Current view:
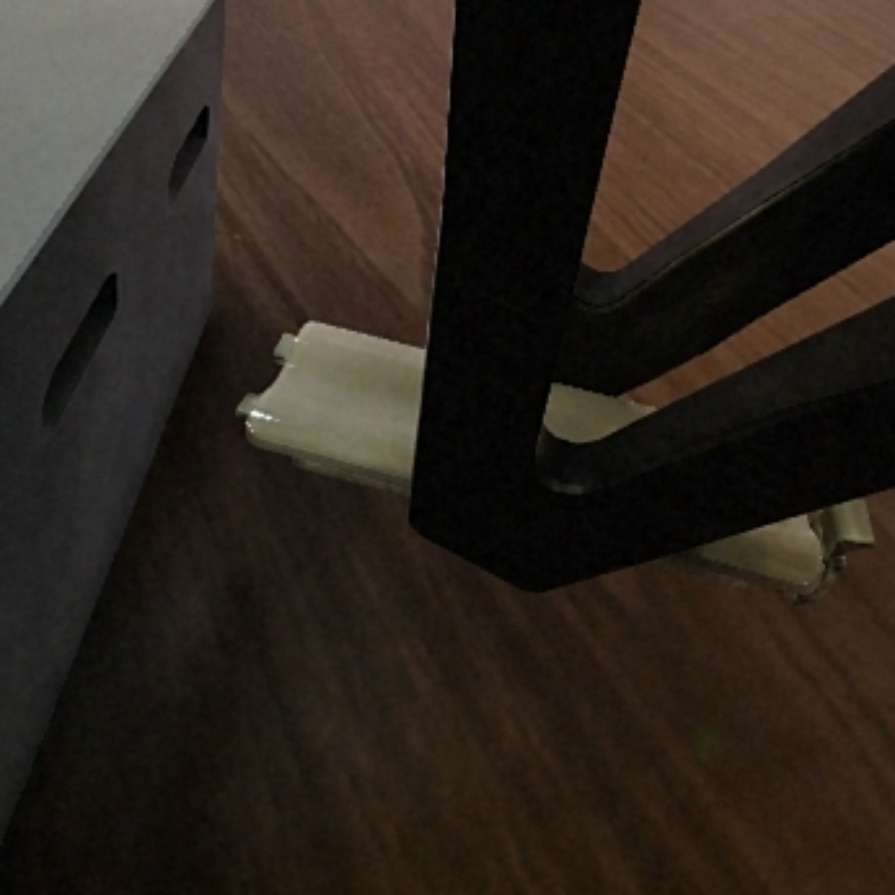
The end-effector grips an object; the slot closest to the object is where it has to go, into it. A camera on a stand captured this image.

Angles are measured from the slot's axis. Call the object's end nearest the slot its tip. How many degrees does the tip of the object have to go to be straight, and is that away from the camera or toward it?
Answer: 8°, toward the camera
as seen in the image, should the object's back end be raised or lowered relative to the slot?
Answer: it should be raised.
